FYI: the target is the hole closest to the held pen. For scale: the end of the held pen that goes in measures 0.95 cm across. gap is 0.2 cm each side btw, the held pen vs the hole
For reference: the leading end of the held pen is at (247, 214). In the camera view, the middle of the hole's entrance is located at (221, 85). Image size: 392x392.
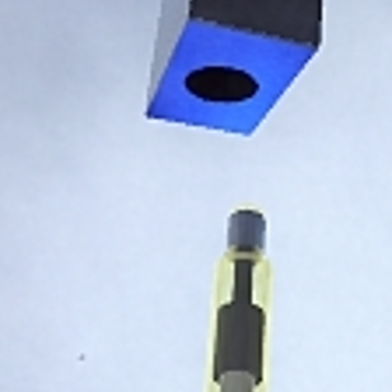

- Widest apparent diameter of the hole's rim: 75 px
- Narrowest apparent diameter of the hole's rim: 36 px
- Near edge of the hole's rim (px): (222, 66)
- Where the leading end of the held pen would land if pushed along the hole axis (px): (257, 85)
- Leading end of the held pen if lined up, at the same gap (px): (208, 213)
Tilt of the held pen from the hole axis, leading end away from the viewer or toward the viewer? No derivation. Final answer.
Away
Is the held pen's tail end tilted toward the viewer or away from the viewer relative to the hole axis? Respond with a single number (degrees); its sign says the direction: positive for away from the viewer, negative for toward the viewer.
-18
